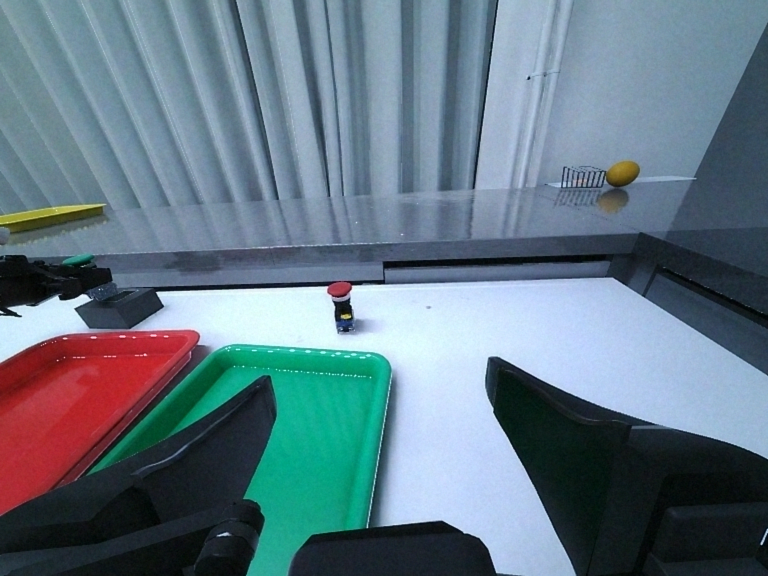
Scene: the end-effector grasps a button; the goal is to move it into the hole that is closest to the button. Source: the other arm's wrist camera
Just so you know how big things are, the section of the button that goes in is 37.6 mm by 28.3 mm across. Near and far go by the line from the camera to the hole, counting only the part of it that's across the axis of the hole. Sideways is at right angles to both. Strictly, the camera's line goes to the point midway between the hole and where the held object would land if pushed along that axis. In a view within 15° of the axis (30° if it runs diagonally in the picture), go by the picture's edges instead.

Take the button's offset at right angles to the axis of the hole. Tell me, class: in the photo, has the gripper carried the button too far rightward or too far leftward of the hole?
It has carried it too far leftward.
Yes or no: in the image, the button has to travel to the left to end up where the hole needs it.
No
